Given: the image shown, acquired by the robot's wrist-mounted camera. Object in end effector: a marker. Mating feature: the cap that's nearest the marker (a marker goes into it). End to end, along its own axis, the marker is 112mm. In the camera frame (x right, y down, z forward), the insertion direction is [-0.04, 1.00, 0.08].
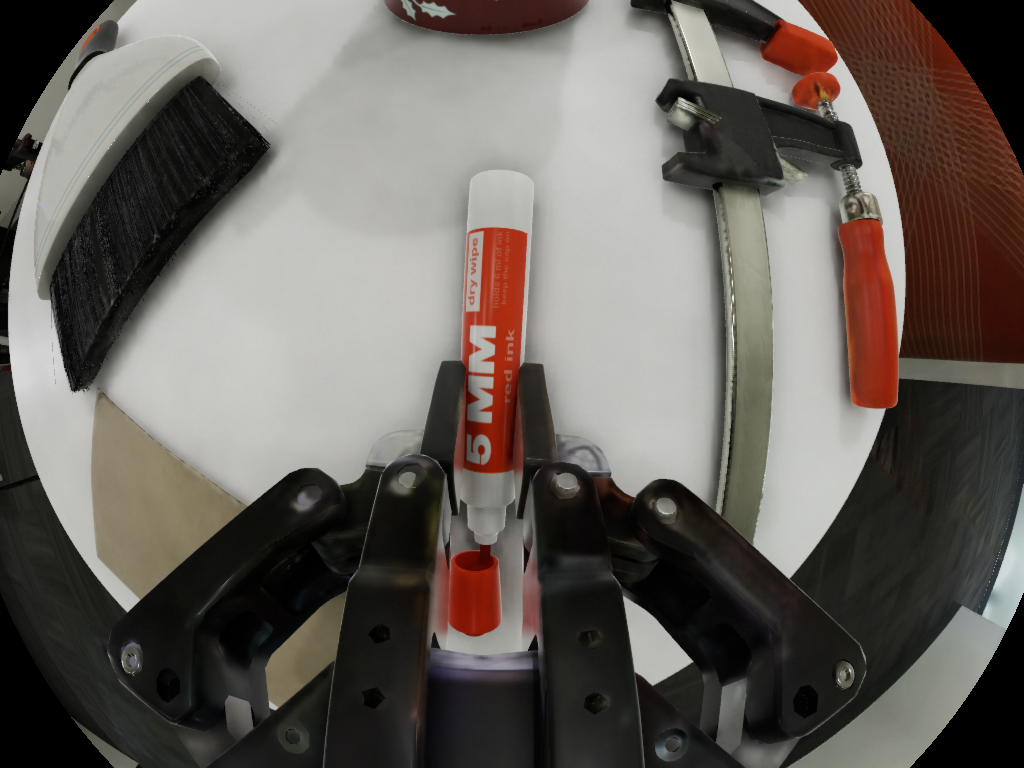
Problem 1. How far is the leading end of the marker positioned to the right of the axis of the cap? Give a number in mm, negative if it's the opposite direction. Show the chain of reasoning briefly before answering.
Leading end at (485, 556), cap at (474, 560)
Gap along the axis ≈ 0.6 mm
Pushed straight in, it lands at (485, 557)
Its miss has a component of 10.5 px to the right
Scale that way ≈ 3.24 px/mm
Offset = 10.5 / 3.24 = 3.2 mm
=> 3.2

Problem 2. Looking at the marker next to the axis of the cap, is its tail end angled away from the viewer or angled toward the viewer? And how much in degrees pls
2° toward

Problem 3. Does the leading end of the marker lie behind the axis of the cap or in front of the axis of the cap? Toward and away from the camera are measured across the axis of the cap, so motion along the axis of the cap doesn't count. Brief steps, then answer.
Leading end at (485, 556), cap at (474, 560)
Gap along the axis ≈ 0.6 mm
Pushed straight in, it lands at (485, 557)
Its miss has a component of 3.3 px away from the viewer
Scale that way ≈ 1.61 px/mm
Offset = 3.3 / 1.61 = 2.0 mm
=> behind
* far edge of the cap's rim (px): (475, 551)
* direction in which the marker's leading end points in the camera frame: [-0.05, 0.99, 0.11]
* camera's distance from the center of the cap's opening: 12.1 cm
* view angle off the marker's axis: 58°
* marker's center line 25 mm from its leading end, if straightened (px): (487, 482)
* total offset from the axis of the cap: 3.8 mm
